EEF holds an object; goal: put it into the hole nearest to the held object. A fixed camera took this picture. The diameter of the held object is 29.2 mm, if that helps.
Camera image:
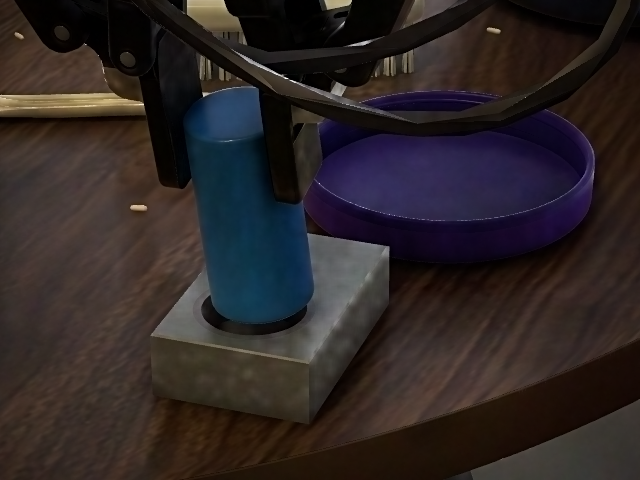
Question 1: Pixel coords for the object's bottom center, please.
(263, 295)
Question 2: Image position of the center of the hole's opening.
(254, 308)
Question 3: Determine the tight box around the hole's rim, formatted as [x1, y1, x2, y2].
[201, 282, 306, 335]
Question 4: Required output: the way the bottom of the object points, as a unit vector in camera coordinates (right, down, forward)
[0.11, 0.83, 0.54]
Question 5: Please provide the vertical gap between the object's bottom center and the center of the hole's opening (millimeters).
4 mm
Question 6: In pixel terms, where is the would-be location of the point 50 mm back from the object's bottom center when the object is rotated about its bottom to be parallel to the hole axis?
(260, 135)
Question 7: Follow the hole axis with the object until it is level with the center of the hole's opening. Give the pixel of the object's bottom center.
(263, 307)
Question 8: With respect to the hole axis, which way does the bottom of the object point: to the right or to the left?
Right
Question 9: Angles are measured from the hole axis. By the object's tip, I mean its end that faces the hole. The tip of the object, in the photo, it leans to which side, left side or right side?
right
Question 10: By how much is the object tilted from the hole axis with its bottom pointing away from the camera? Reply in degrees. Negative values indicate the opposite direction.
5
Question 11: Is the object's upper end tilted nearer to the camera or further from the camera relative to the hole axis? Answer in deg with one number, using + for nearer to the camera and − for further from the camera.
5
